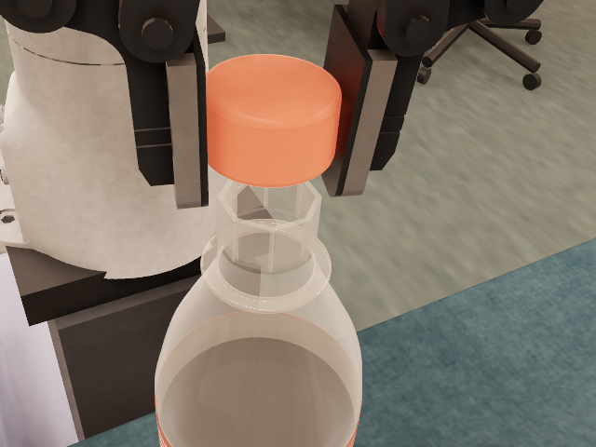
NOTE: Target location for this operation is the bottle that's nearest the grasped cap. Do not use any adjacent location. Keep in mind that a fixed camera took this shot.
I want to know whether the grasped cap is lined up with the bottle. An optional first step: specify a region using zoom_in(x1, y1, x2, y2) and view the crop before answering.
zoom_in(170, 50, 400, 280)
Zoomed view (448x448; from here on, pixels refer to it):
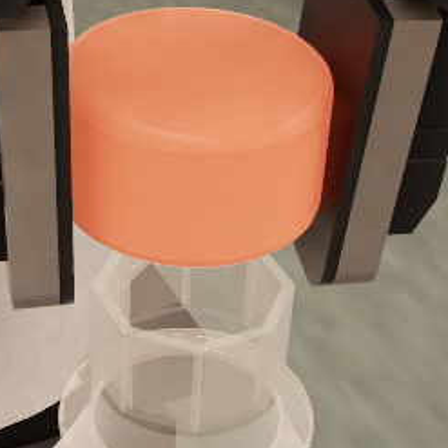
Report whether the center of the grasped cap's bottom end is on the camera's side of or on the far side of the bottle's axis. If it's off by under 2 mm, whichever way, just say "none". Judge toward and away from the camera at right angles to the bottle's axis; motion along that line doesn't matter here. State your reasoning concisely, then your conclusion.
Lower end at [190, 196], bottle at [194, 284]
Gap along the axis ≈ 11.7 mm
Pushed straight on, it lands at [185, 277]
Its miss has a component of 6.6 px away from the camera
Scale that way ≈ 5.27 px/mm
Offset = 6.6 / 5.27 = 1.3 mm
=> none
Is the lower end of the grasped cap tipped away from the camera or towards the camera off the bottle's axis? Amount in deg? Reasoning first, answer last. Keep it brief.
Lower end at [190, 196]
10 mm back along its center line: [193, 119]
If it were straight, that would be at [194, 120]
The difference has a component of 1.3 px away from the camera
At about 4.91 px/mm, that's 1.3 / 4.91 = 0.3 mm
Its top leans asin(0.3 / 10) = 2° that way, so its lower end points towards the camera
=> 2° towards
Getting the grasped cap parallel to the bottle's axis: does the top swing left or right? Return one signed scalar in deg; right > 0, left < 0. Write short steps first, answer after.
Lower end at [190, 196]
10 mm back along its center line: [193, 119]
If it were straight, that would be at [194, 120]
The difference has a component of 0.9 px left
At about 9.26 px/mm, that's 0.9 / 9.26 = 0.1 mm
Its top leans asin(0.1 / 10) = 1° that way, so its lower end points right
=> 1
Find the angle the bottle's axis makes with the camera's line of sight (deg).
51
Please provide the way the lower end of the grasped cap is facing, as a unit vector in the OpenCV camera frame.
[-0.07, 0.77, 0.64]
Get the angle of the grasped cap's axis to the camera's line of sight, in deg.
57
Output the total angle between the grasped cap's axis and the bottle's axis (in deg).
2
